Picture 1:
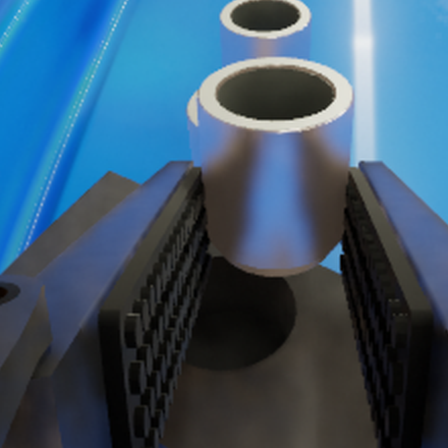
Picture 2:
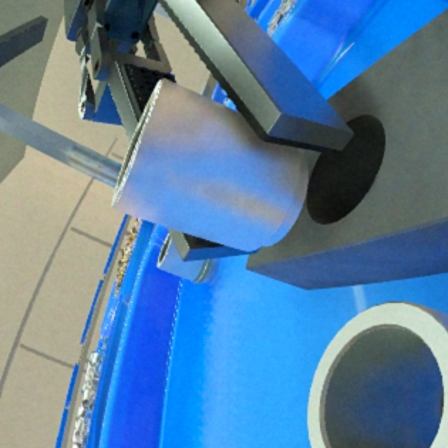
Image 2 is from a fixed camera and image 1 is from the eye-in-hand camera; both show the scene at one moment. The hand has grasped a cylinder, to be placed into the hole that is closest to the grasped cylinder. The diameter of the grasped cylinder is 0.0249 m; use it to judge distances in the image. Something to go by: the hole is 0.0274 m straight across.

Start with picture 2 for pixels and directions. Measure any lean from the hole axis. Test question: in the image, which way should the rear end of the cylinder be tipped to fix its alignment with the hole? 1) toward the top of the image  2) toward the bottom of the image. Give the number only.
1
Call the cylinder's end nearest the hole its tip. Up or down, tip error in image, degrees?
Up 3°
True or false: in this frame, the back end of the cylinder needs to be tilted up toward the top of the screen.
True
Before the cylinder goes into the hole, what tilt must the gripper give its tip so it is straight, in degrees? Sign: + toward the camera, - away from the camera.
+6°
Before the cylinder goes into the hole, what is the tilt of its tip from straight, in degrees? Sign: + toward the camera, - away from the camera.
-6°
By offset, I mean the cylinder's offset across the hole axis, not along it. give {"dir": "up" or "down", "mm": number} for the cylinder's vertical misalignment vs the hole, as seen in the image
{"dir": "down", "mm": 12}
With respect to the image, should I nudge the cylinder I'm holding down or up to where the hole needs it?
up
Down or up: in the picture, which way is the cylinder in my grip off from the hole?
down
